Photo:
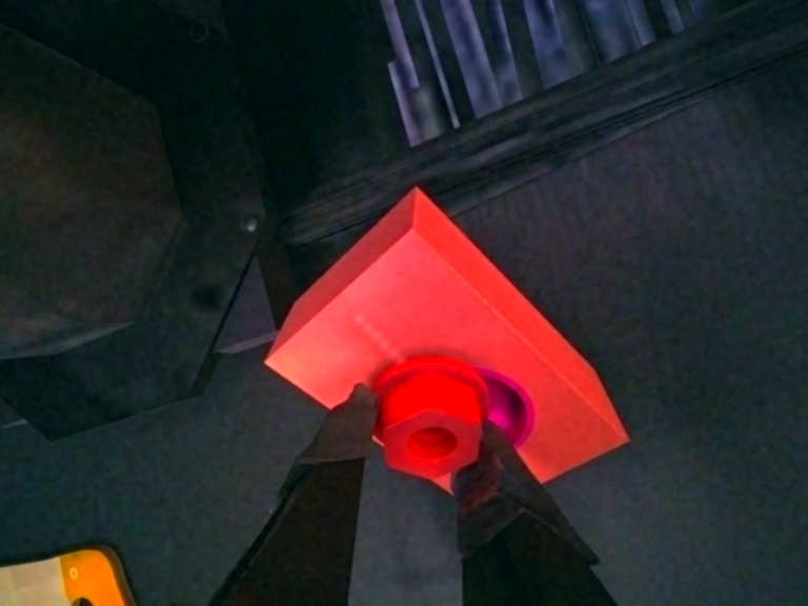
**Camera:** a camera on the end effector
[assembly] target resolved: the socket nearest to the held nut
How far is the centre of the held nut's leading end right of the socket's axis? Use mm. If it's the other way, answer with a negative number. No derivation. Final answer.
-10.1
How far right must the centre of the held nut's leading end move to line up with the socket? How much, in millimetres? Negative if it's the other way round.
+10.1
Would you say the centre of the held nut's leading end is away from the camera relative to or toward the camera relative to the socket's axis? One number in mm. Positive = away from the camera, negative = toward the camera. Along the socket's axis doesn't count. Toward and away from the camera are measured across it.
-13.1
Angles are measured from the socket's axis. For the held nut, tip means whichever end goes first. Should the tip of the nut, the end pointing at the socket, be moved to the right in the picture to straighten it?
Yes
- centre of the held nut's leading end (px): (427, 405)
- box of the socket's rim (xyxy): [400, 373, 527, 461]
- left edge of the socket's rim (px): (400, 422)
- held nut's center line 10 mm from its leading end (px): (430, 434)
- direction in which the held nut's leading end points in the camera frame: [-0.05, -0.52, 0.85]
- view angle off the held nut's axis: 46 degrees
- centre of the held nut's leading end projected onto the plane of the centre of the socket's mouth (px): (427, 390)
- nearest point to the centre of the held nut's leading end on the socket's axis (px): (464, 437)
